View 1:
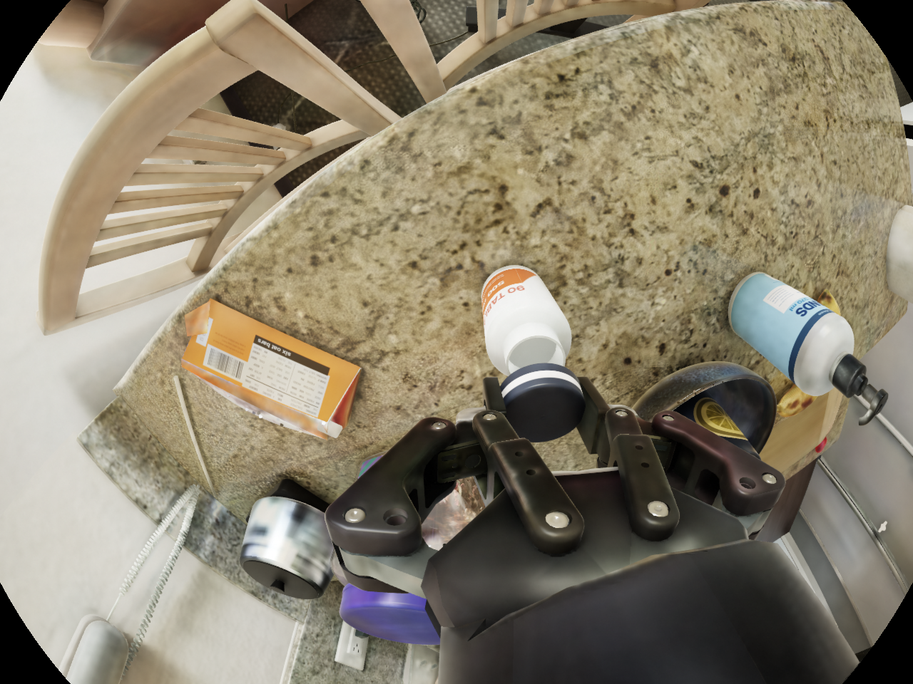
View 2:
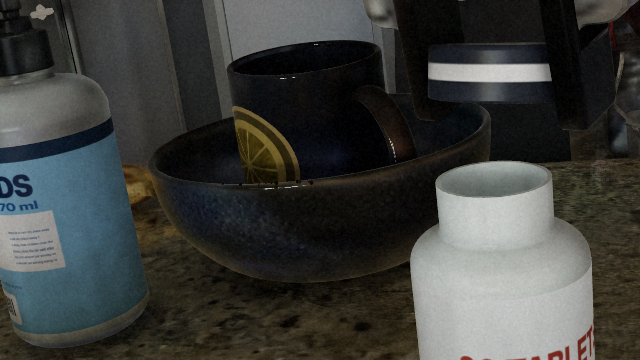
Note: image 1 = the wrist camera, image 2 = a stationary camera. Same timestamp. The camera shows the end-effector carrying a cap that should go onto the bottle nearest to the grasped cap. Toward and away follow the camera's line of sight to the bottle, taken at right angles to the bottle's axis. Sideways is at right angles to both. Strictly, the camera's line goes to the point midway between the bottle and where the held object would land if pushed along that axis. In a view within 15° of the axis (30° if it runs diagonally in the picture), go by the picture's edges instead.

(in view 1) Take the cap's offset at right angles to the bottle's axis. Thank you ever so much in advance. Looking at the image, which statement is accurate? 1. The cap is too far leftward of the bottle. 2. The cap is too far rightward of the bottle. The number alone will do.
1
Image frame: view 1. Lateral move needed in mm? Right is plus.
3.2 mm
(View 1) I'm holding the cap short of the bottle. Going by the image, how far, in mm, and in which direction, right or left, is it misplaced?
3.2 mm, left
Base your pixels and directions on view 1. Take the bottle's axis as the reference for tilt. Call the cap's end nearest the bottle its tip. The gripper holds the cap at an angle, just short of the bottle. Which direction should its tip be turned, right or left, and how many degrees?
Left, 4 degrees
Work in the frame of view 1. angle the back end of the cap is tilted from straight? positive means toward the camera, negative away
-9°
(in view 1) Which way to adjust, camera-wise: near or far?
Near.
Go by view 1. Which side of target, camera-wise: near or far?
Far.
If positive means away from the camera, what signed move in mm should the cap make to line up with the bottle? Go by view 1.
-3.5 mm
